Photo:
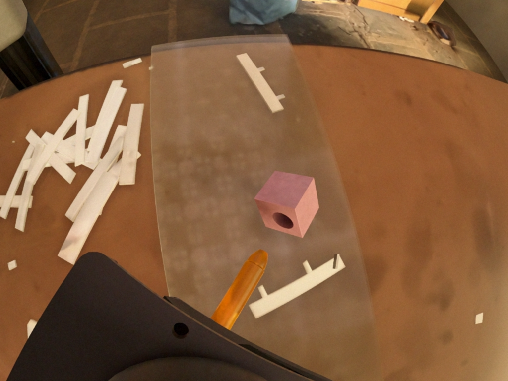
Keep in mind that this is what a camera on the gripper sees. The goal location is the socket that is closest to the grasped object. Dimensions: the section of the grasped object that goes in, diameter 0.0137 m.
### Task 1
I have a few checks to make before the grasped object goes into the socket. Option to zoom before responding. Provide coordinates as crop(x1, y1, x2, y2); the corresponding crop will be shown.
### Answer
crop(200, 180, 330, 310)
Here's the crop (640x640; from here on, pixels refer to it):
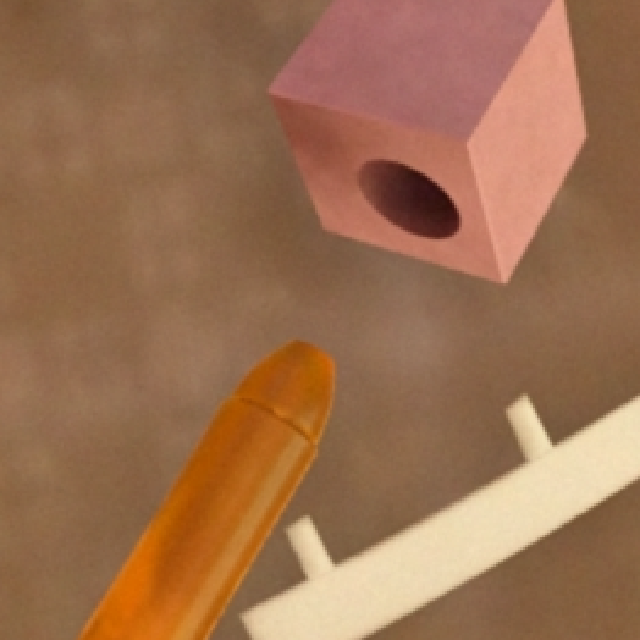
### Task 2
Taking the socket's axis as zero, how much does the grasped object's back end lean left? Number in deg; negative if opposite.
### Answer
-3
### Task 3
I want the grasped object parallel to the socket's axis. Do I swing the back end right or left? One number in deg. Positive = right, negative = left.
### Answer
-3
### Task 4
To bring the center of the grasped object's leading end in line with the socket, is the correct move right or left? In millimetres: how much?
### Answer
0 mm
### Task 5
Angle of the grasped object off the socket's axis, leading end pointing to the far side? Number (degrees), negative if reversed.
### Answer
-5
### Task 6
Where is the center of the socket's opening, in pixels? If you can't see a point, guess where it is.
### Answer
(408, 200)
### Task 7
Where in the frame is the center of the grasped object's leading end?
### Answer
(312, 352)
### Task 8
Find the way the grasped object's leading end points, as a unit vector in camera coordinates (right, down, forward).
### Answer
[0.49, -0.75, 0.45]
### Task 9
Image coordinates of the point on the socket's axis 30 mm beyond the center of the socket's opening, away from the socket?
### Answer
(299, 368)
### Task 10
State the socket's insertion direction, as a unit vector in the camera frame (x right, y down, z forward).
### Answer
[0.52, -0.67, 0.52]
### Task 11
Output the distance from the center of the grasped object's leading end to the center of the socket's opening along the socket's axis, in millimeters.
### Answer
27 mm
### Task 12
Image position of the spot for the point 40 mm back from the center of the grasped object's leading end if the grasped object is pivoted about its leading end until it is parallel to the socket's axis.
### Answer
(142, 604)
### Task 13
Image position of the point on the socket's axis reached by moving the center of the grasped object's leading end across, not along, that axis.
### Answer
(310, 351)
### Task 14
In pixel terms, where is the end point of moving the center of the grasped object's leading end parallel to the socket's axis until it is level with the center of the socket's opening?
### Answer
(410, 201)
